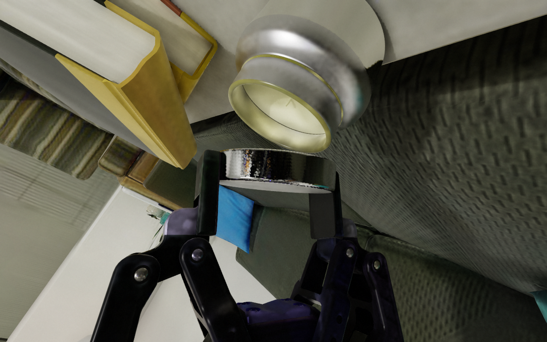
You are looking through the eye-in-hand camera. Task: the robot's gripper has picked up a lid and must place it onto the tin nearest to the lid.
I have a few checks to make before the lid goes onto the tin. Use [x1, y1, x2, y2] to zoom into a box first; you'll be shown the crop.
[170, 40, 380, 250]
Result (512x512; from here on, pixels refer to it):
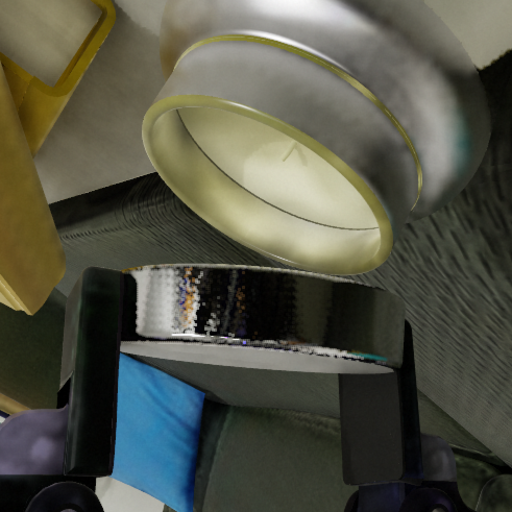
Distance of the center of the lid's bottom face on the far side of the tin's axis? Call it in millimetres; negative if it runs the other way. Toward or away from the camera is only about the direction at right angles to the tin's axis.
2.9
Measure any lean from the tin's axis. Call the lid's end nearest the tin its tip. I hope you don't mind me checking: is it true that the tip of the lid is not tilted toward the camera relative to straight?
No
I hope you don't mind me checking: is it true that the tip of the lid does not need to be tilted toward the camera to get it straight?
Yes
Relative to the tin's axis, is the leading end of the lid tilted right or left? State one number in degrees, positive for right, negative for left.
-23
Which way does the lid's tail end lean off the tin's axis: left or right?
right
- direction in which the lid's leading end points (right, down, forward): [0.08, -0.99, 0.13]
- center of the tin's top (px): [261, 201]
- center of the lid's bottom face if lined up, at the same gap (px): [220, 274]
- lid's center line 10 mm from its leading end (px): [251, 343]
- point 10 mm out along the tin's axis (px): [240, 238]
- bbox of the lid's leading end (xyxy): [107, 263, 405, 320]
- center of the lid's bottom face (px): [255, 298]
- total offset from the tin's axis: 9.6 mm
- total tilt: 24°
